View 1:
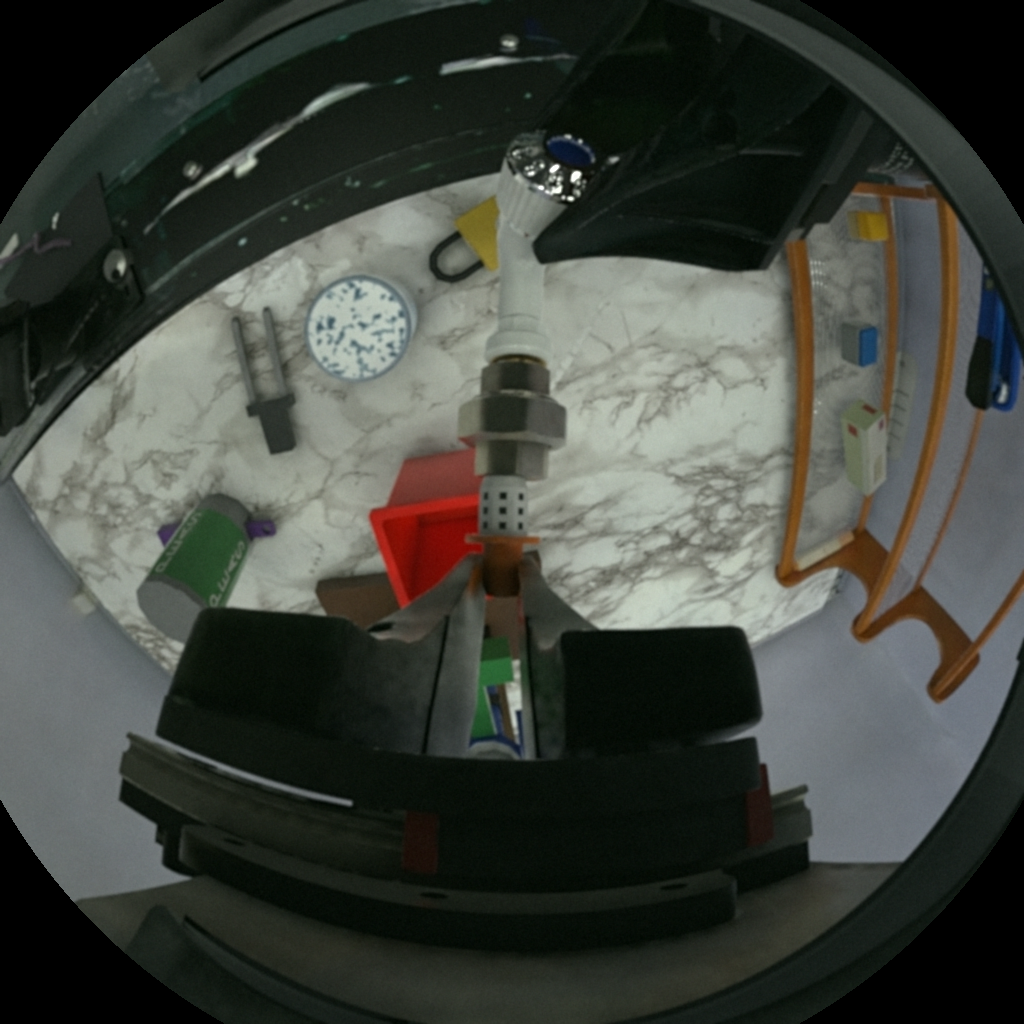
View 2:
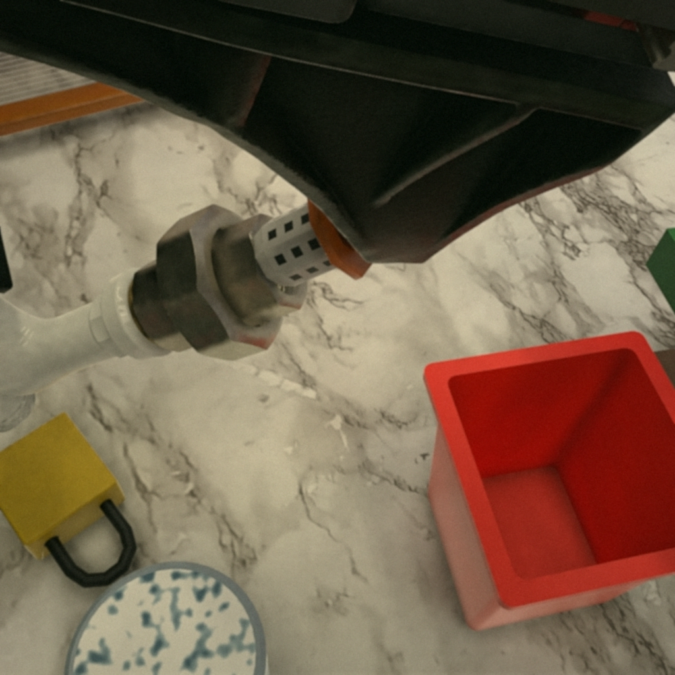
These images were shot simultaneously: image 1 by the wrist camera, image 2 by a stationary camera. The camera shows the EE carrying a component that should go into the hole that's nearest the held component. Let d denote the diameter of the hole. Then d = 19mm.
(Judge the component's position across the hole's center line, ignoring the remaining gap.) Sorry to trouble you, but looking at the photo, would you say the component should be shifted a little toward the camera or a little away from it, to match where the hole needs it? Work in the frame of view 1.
away
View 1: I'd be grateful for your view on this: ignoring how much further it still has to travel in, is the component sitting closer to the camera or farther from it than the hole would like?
closer
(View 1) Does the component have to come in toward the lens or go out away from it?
out
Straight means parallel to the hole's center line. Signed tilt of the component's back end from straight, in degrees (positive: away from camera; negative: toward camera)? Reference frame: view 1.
-3°
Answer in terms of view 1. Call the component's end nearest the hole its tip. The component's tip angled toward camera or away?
away
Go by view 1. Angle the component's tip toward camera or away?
toward
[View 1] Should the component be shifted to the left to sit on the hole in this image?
No
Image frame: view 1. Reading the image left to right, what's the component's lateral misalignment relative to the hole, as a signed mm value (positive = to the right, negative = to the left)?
-2.6 mm
